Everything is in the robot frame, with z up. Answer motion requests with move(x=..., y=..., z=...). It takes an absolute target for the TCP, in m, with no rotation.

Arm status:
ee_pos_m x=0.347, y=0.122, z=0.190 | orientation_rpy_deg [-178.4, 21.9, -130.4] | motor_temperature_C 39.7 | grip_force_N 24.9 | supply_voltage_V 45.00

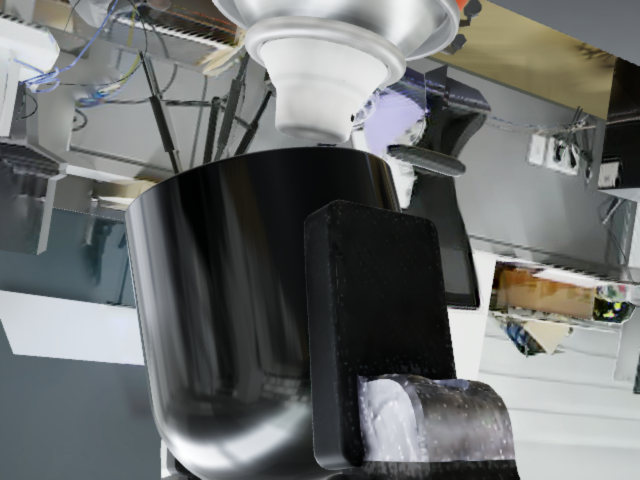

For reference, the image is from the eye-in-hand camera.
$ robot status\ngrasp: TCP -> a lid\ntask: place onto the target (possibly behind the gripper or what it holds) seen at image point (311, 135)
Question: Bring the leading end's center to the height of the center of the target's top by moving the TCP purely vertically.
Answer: move(x=0.347, y=0.122, z=0.175)
